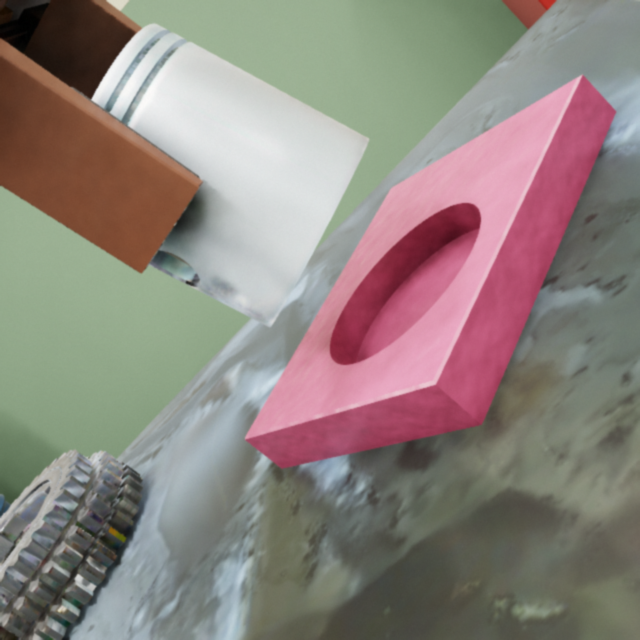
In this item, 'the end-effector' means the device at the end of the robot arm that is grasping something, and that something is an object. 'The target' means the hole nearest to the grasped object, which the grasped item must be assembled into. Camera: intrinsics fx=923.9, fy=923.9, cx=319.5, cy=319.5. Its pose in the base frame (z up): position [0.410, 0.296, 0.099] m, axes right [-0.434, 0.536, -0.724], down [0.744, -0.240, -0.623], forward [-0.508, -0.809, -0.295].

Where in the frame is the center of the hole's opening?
[401, 282]
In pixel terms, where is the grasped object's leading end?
[318, 233]
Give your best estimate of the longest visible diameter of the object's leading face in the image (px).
212
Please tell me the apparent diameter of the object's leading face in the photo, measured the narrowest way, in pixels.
7
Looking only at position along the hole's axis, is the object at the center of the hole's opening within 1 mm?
no
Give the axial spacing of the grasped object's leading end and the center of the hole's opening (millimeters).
26
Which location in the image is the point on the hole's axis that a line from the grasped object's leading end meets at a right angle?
[332, 218]
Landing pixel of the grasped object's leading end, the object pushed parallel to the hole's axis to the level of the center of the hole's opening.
[388, 296]
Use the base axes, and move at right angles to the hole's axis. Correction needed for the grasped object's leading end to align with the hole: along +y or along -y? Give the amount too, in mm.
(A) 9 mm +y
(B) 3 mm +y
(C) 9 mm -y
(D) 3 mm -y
B
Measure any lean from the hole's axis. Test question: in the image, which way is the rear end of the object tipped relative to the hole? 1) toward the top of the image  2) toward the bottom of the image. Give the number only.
2
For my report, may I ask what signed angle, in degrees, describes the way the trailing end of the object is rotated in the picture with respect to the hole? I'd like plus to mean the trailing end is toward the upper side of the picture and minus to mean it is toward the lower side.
-14°
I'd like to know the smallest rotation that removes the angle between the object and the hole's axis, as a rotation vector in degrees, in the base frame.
[-17, -5, 0]
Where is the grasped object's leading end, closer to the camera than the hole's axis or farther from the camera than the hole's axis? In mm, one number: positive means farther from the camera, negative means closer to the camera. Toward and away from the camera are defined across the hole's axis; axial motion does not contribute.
0
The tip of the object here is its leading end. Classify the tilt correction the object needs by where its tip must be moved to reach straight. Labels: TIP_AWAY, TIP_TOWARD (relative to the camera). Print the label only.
TIP_AWAY
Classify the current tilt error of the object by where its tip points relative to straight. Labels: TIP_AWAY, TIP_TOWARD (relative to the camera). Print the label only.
TIP_TOWARD
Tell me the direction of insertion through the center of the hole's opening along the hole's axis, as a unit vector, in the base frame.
[0.00, 0.00, -1.00]
